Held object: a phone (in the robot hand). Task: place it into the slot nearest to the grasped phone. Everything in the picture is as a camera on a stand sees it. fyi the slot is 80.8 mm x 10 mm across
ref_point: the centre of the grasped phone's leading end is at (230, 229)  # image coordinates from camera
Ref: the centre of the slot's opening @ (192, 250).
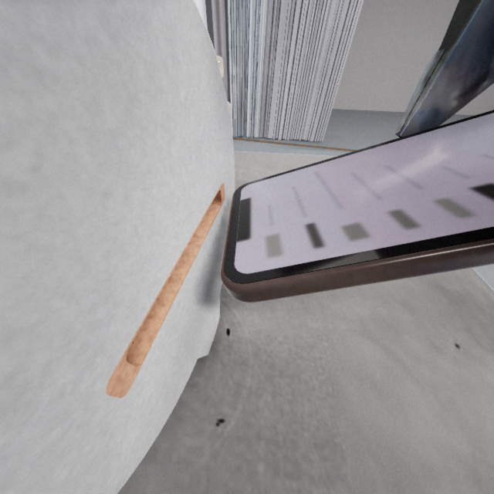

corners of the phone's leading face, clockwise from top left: (232, 190), (237, 202), (226, 295), (216, 280)
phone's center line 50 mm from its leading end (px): (340, 202)
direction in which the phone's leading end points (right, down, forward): [-0.95, 0.21, 0.21]
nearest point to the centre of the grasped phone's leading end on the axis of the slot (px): (216, 254)
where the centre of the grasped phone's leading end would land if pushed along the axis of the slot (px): (209, 226)
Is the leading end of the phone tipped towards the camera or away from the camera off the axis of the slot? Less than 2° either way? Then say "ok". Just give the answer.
away
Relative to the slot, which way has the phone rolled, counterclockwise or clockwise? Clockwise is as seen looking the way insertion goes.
clockwise
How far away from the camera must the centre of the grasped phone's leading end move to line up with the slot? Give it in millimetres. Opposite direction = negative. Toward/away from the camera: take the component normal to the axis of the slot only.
-16.7
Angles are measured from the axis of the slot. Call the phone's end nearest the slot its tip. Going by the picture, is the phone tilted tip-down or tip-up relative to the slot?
tip-down
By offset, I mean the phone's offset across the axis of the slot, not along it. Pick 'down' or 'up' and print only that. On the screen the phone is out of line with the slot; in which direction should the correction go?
down
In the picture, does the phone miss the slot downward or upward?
It misses upward in the picture.
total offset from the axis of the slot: 20.3 mm
